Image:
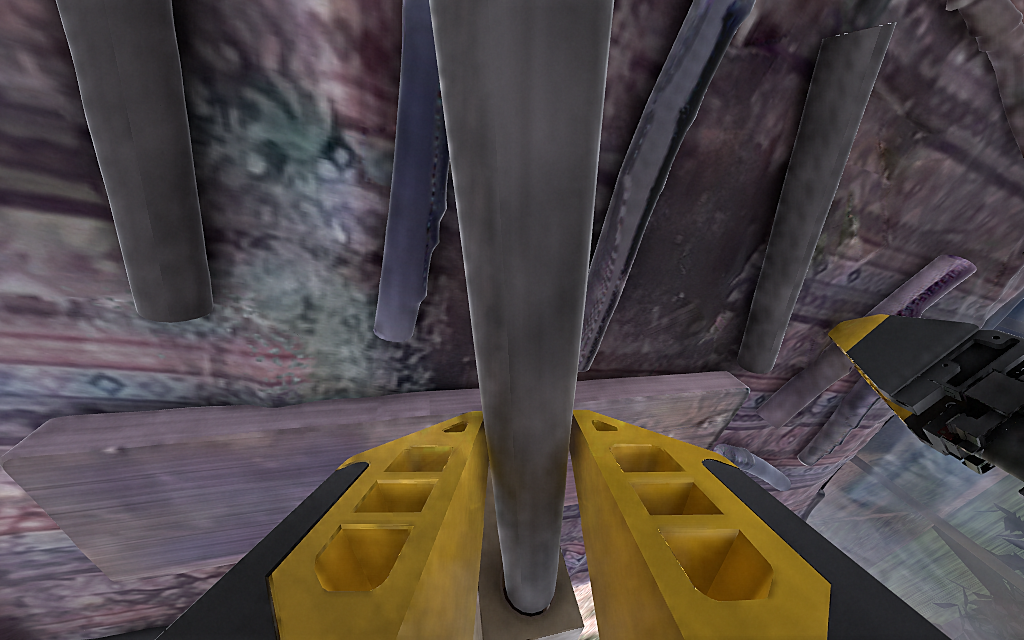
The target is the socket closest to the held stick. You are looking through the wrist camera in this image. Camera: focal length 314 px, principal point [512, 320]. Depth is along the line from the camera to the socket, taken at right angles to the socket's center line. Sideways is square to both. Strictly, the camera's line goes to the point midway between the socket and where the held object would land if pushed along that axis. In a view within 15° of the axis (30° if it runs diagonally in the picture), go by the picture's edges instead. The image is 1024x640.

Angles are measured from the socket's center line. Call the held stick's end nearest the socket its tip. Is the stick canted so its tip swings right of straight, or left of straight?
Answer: Right

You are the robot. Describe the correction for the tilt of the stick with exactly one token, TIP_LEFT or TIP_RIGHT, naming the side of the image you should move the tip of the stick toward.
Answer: TIP_LEFT

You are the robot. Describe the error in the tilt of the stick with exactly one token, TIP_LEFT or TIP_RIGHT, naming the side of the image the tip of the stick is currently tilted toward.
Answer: TIP_RIGHT

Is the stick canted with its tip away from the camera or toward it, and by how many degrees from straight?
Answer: Tip away from the camera, 8°

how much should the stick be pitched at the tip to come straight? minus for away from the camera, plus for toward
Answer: +8°

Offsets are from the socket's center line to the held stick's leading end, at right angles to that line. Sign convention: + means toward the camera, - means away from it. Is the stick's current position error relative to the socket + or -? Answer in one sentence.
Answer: The error is +.
